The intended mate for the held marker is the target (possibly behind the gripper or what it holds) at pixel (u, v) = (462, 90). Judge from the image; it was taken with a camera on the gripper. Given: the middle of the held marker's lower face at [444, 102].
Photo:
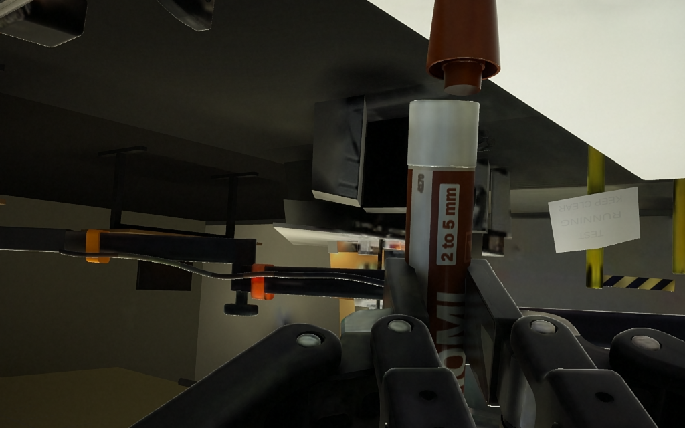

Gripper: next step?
Tilt the held marker's back end 12° toward the camera, pivoting on its leading end. Move the held marker 4.4 mm right and 3.6 mm toward the camera. Then guide it straight on.
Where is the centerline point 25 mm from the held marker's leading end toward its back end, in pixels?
[440, 198]
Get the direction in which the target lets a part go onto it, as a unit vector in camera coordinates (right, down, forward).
[0.05, -0.99, 0.10]
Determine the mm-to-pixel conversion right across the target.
4.0
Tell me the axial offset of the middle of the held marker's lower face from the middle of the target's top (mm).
2.1
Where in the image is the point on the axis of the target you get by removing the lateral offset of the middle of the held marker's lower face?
[462, 98]
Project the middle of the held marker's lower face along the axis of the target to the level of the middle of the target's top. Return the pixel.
[444, 94]
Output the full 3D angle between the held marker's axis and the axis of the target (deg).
12
